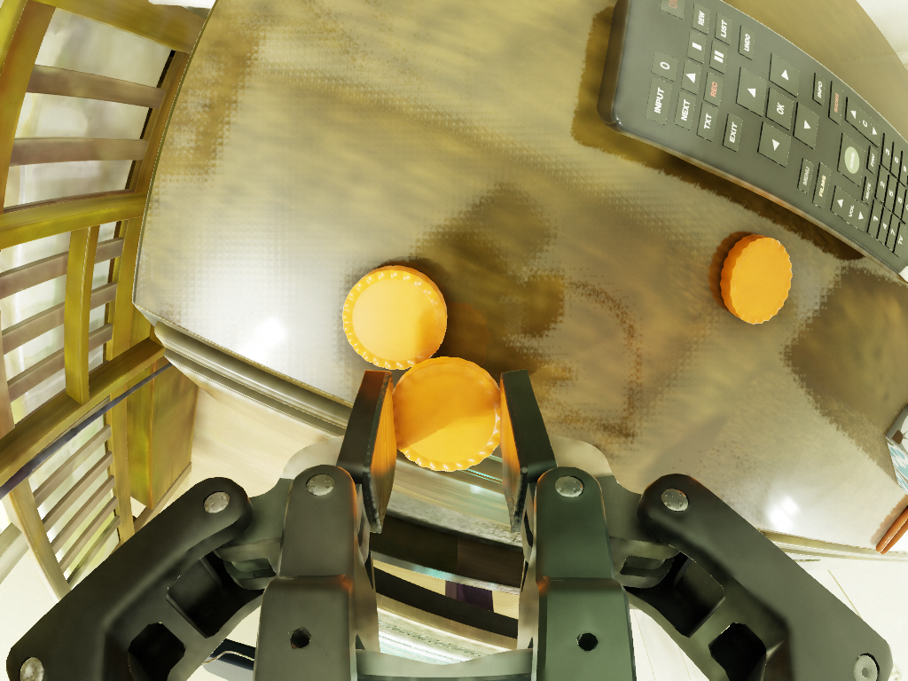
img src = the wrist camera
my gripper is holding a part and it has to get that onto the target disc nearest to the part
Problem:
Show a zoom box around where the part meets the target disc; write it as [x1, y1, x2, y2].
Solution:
[310, 210, 620, 520]
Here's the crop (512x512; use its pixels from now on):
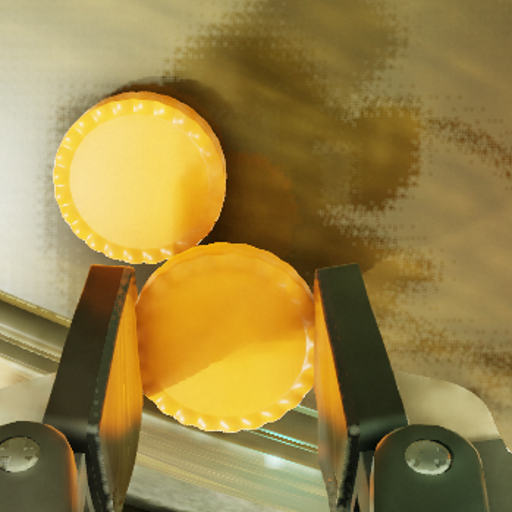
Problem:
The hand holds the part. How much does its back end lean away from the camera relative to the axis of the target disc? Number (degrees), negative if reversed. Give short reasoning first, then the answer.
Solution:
Leading end at (226, 332)
10 mm back along its center line: (225, 358)
If it were straight, that would be at (224, 365)
The difference has a component of 6.9 px closer to the camera
At about 5.33 px/mm, that's 6.9 / 5.33 = 1.3 mm
Its back end leans asin(1.3 / 10) = 7° that way, so its leading end points farther from the camera
Answer: -7
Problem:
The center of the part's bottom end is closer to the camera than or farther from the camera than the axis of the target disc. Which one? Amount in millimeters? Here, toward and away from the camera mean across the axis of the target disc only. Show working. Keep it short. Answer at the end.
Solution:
Leading end at (226, 332), target disc at (137, 185)
Gap along the axis ≈ 16.7 mm
Pushed straight on, it lands at (228, 286)
Its miss has a component of 80.9 px farther from the camera
Scale that way ≈ 4.94 px/mm
Offset = 80.9 / 4.94 = 16.4 mm
Answer: Farther, 16.4 mm
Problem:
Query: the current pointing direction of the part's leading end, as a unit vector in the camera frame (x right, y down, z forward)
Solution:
[0.00, -0.24, 0.97]
